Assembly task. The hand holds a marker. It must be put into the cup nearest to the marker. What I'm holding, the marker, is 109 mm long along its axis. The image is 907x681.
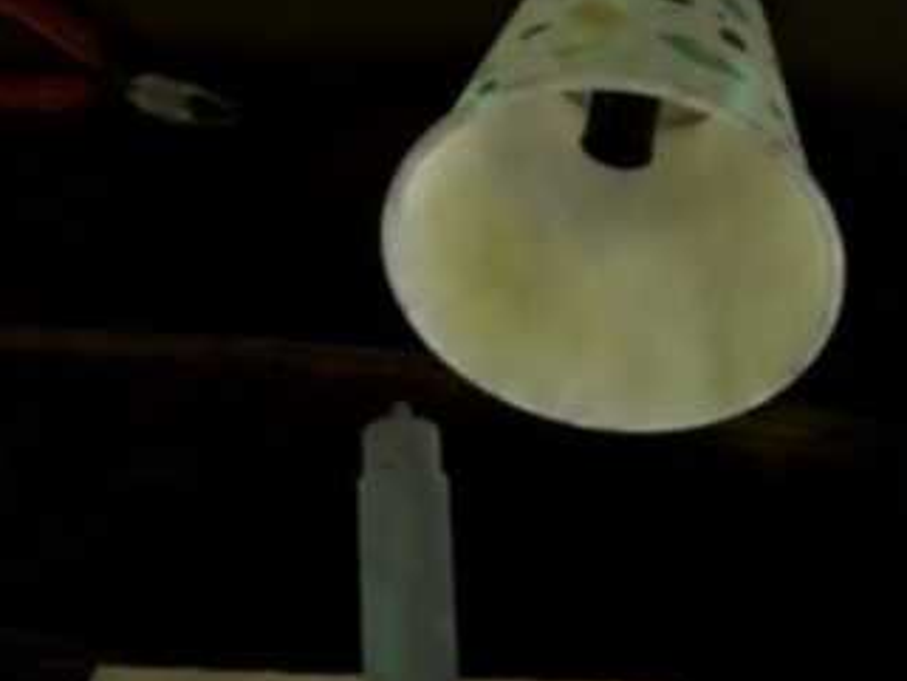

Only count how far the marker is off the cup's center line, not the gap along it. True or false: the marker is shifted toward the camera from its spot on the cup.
False
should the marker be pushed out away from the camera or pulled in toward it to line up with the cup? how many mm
pulled in toward the camera, 15.9 mm
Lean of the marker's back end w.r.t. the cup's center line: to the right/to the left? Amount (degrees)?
right, 16 deg
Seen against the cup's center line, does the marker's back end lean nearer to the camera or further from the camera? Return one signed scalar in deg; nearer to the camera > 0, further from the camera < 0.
-11
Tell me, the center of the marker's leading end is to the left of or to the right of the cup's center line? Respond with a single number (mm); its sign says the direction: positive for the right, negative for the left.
-32.9
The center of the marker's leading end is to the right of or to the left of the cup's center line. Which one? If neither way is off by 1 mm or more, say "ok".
left
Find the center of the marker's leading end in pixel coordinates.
(399, 403)
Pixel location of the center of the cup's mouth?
(610, 278)
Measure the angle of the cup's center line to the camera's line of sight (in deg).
41 deg
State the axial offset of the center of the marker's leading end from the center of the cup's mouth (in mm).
30.8 mm
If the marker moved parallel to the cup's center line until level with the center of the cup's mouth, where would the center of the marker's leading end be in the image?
(434, 293)
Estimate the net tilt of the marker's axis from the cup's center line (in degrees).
20 deg
